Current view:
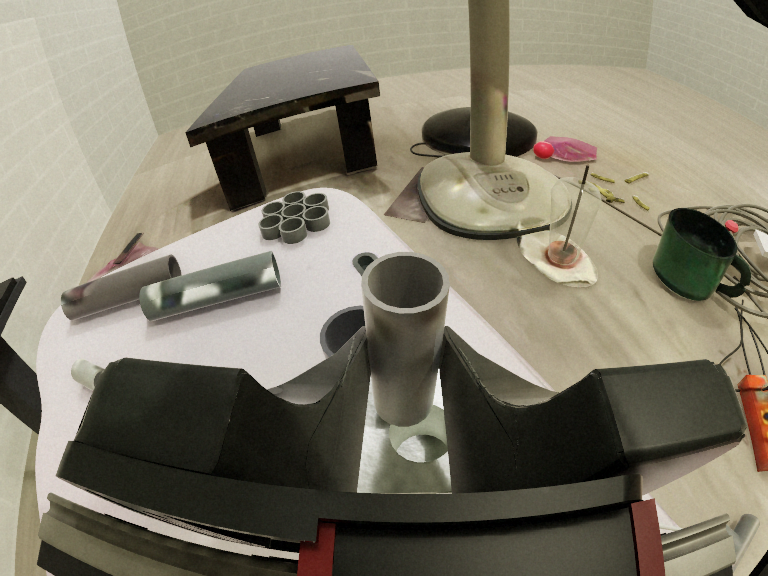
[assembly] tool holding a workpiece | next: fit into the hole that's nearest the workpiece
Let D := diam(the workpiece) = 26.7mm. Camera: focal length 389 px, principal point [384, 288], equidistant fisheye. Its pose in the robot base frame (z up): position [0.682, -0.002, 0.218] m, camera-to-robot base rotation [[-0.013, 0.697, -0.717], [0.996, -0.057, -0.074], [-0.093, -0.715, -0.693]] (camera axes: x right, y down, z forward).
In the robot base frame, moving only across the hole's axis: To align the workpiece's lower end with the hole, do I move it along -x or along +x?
+x

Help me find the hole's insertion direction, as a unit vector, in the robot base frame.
[0.00, 0.00, -1.00]

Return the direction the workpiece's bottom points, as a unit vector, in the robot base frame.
[-0.02, -0.06, -1.00]

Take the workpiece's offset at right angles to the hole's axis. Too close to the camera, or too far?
Too far.

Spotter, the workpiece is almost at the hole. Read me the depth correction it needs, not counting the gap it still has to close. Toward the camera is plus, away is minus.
+14.6 mm

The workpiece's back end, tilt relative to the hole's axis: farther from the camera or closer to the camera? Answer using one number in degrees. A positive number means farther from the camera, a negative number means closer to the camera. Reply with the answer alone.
-1.2

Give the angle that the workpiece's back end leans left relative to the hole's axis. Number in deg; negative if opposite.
-3.5

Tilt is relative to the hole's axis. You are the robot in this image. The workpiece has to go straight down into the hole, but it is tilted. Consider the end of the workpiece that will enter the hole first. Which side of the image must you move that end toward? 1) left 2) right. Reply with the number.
2
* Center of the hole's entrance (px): [422, 431]
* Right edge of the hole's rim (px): [455, 428]
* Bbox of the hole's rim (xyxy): [389, 403, 455, 462]
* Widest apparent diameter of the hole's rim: 67 px
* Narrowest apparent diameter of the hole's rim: 59 px
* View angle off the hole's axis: 24.5°
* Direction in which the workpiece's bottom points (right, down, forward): [0.03, 0.70, 0.71]
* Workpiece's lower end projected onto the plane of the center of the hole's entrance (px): [404, 404]
